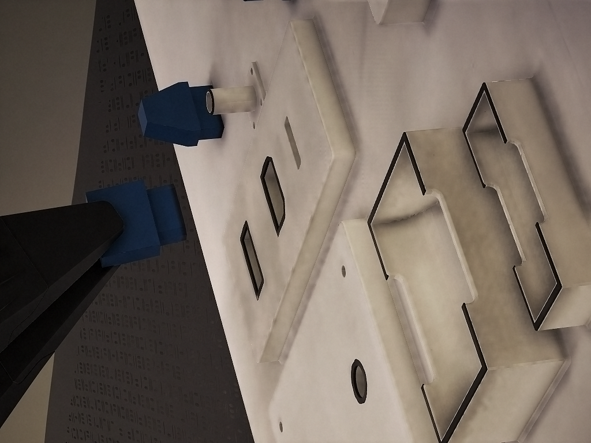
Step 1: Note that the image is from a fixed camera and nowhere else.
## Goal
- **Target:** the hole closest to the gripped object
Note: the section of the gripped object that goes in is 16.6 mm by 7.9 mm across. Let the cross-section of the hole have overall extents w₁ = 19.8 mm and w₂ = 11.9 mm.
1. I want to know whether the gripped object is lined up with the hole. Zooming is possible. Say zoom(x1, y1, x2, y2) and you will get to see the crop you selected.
zoom(90, 30, 370, 310)
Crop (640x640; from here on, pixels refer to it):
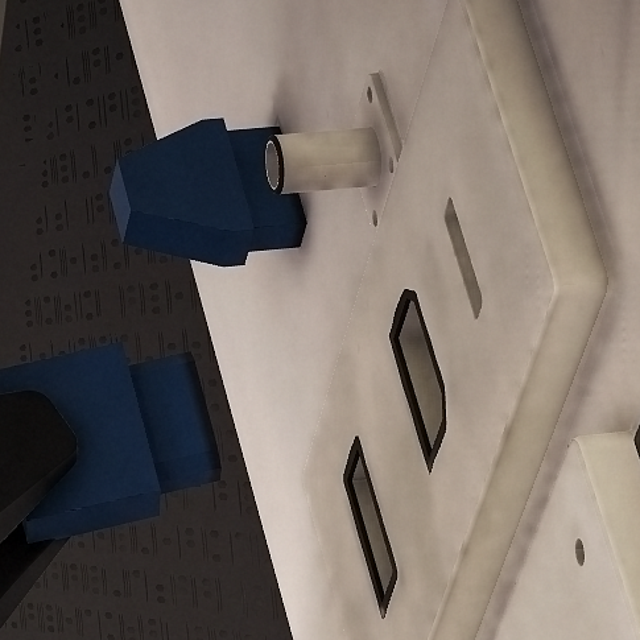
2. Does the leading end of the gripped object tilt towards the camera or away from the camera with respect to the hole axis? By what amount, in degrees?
towards, 9 deg
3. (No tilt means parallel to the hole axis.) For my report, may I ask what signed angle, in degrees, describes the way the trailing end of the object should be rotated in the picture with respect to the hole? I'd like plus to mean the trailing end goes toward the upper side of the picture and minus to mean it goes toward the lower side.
+7°
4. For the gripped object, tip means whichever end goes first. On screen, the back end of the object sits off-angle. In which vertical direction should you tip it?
Up
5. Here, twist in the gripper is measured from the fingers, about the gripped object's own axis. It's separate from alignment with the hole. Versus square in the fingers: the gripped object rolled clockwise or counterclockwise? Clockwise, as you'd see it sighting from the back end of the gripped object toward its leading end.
clockwise
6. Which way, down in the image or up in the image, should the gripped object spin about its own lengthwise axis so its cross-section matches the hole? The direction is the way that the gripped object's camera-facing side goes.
up
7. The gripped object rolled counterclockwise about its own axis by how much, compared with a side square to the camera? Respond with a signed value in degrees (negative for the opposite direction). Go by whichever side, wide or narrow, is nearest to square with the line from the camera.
+17
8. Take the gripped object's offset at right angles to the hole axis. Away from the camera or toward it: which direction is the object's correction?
Toward the camera.
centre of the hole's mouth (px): (419, 372)
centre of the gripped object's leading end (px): (205, 413)
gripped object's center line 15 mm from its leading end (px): (95, 439)
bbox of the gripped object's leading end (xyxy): [189, 351, 221, 478]
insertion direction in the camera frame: [0.95, -0.10, 0.30]
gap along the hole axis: 2.91 cm
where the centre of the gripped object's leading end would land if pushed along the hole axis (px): (415, 392)
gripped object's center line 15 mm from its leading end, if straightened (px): (95, 424)
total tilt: 12 deg
